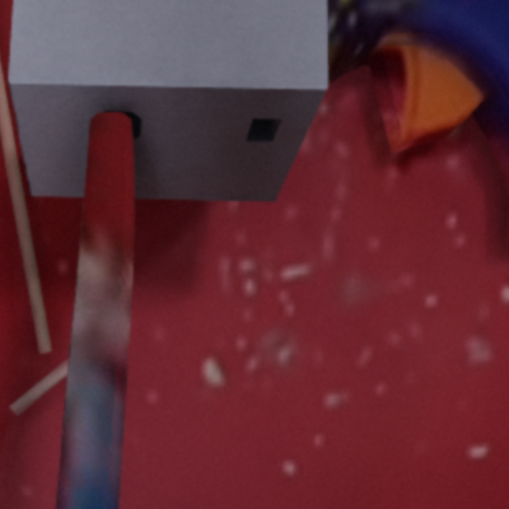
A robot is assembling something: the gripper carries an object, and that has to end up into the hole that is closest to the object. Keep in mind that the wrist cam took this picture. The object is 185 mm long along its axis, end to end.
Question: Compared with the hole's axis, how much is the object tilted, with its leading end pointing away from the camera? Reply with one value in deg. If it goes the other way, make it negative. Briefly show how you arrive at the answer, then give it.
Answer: If it were straight, the object would be seen about 48° from end-on
It's seen about 48° from end-on
Its back end leans 48 - 48 = 0°
Final answer: 0
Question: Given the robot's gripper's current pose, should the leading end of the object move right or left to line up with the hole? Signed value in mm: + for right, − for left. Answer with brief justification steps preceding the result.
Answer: Leading end at (110, 126), hole at (118, 127)
Gap along the axis ≈ 5.7 mm
Pushed straight in, it lands at (111, 103)
Its miss has a component of 7.4 px left
Scale that way ≈ 4.29 px/mm
Offset = 7.4 / 4.29 = 1.7 mm
Final answer: 1.7
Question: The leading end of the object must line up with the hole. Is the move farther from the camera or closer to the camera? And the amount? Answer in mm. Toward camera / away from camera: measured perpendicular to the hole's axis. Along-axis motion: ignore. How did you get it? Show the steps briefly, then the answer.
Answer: Leading end at (110, 126), hole at (118, 127)
Gap along the axis ≈ 5.7 mm
Pushed straight in, it lands at (111, 103)
Its miss has a component of 23.6 px closer to the camera
Scale that way ≈ 3.54 px/mm
Offset = 23.6 / 3.54 = 6.7 mm
Final answer: 6.7 mm farther
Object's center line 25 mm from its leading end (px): (106, 228)
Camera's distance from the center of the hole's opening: 16.0 cm
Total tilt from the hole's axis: 0°
